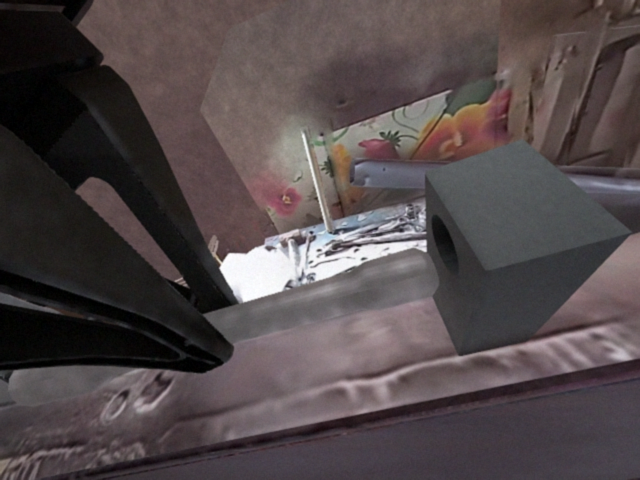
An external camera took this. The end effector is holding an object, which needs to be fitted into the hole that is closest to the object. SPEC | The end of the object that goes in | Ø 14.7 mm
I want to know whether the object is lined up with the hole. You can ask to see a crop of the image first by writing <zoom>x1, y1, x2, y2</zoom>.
<zoom>220, 140, 460, 380</zoom>
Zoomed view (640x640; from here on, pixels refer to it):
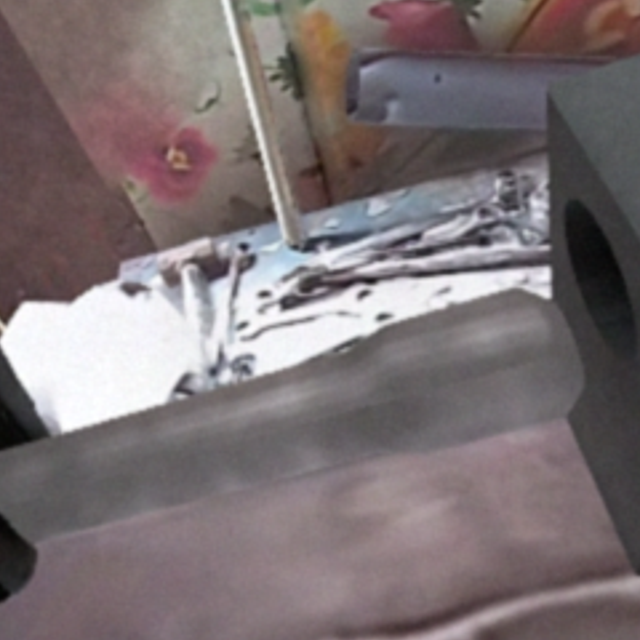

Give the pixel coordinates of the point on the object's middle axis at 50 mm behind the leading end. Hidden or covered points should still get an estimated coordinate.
[145, 461]

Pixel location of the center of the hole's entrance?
[597, 279]

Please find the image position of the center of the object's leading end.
[566, 344]

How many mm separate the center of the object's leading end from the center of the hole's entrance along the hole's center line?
4.4 mm

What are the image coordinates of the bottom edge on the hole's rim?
[628, 363]

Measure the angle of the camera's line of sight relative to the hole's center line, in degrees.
76.0°

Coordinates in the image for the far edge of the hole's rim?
[578, 287]

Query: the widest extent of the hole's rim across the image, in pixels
172 px

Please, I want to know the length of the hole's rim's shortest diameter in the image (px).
45 px

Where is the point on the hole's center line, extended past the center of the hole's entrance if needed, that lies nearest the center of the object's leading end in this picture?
[554, 292]

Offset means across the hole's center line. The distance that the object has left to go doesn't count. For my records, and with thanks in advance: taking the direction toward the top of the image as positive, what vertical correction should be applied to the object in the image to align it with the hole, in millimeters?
+5.6 mm

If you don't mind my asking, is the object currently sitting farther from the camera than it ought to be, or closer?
farther

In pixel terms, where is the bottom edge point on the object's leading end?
[586, 400]

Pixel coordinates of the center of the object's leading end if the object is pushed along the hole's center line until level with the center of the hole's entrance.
[607, 332]

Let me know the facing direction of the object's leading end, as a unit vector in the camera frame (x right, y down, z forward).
[0.94, -0.30, -0.17]

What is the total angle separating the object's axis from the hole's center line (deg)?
0.3°
